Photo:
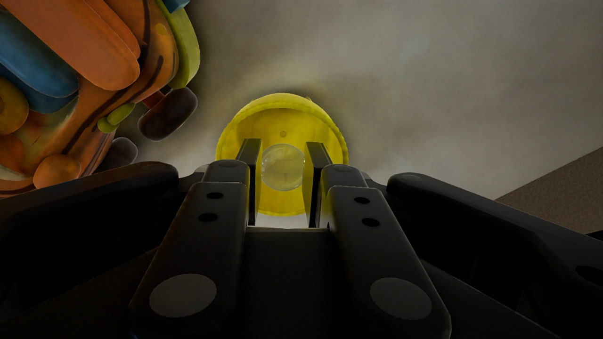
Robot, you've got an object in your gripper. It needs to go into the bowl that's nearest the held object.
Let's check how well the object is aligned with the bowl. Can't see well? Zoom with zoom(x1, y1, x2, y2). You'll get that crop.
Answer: zoom(160, 50, 420, 310)
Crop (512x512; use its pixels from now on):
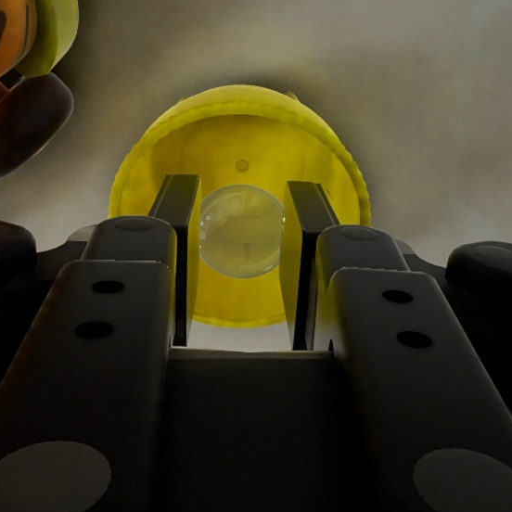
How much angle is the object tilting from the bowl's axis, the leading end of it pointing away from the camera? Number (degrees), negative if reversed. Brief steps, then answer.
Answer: If it were straight, the object would be seen about 31° from end-on
It's seen about 24° from end-on
Its back end leans 31 - 24 = 7° closer to the camera, so its leading end points farther from the camera
=> 7
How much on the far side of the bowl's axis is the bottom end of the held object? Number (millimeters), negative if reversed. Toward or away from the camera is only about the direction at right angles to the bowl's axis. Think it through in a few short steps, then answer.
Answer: Leading end at (242, 227), bowl at (240, 228)
Gap along the axis ≈ 4.4 mm
Pushed straight in, it lands at (242, 217)
Its miss has a component of 11.2 px closer to the camera
Scale that way ≈ 3.84 px/mm
Offset = 11.2 / 3.84 = 2.9 mm
=> -2.9
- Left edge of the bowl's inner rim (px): (118, 225)
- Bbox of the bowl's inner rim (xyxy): [119, 114, 359, 322]
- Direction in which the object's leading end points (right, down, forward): [-0.05, -0.42, 0.91]
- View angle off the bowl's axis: 31 degrees
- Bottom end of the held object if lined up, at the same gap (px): (240, 239)
